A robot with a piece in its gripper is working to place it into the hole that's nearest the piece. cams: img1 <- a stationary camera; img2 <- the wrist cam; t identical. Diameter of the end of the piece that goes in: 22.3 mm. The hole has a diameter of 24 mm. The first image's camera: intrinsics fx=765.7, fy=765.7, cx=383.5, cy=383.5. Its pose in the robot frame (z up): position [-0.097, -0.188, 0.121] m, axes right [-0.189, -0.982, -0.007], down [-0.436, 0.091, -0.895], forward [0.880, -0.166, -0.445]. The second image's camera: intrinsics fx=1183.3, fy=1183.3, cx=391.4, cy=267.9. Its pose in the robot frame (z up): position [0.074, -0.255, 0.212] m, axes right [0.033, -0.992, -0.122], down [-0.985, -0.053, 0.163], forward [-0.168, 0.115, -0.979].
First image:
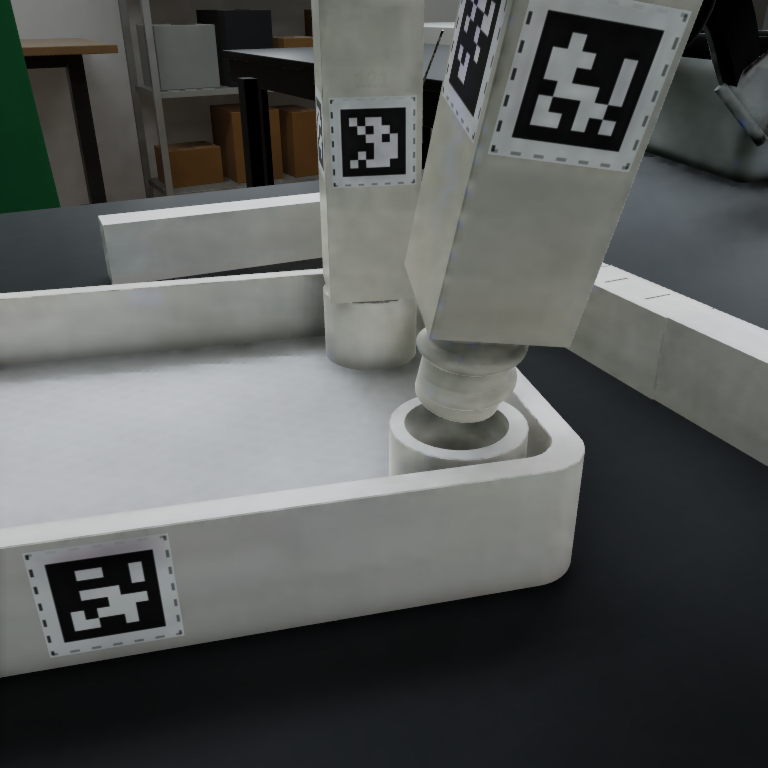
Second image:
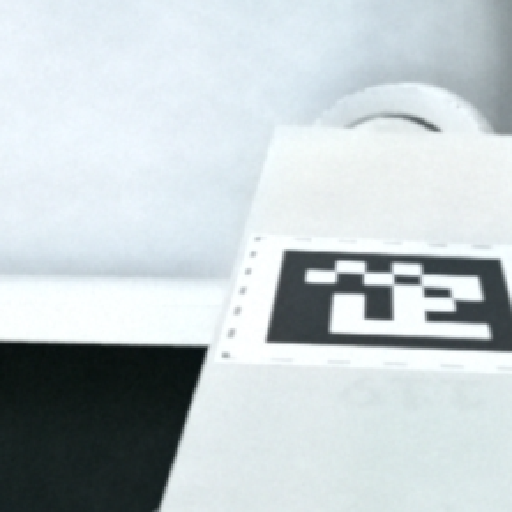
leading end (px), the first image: (455, 397)
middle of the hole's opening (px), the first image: (456, 422)
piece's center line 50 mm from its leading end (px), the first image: (513, 199)
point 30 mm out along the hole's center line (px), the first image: (461, 302)
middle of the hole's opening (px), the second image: (392, 191)
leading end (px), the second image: (389, 181)
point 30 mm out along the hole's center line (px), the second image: (363, 214)
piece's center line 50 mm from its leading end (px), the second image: (393, 322)
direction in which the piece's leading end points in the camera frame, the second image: [-0.01, -0.37, 0.93]
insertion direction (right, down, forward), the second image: [0.12, -0.16, 0.98]
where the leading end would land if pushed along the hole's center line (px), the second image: (393, 178)
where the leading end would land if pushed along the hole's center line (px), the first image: (455, 418)
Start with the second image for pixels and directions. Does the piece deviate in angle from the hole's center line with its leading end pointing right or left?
left
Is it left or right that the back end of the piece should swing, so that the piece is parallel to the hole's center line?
left
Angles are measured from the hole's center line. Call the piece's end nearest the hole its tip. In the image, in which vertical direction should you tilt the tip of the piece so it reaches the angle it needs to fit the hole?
Down
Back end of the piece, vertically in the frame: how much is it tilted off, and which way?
13°, down
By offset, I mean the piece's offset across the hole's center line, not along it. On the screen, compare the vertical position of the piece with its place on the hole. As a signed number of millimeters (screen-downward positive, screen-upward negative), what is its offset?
-2.0 mm
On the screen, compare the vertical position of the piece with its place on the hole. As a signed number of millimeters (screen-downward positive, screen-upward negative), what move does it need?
+2.0 mm
